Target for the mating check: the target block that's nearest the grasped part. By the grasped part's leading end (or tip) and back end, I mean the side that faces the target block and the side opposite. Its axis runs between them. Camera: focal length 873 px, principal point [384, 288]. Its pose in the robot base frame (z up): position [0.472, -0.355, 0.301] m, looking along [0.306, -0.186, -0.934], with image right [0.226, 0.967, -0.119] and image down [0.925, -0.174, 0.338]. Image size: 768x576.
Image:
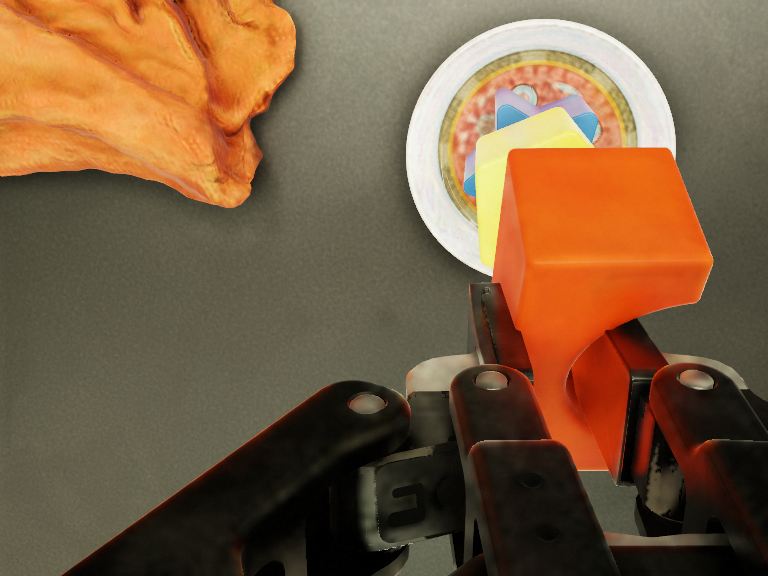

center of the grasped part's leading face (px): [564, 265]
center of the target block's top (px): [549, 213]
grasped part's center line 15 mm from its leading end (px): [576, 321]
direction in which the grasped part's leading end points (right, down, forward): [-0.01, -0.72, 0.69]
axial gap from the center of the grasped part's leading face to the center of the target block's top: 43.6 mm
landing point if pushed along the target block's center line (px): [551, 210]
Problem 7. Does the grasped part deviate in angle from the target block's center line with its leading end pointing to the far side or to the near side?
near side
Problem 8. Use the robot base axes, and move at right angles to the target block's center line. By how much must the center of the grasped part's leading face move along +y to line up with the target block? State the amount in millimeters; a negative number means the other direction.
-0.7
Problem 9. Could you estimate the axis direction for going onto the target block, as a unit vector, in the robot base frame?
[0.00, 0.00, -1.00]
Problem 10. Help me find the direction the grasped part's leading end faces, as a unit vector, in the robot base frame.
[-0.46, -0.01, -0.89]
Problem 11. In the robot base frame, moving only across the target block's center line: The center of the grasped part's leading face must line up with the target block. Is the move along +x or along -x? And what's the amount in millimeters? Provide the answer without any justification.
0.5 mm +x
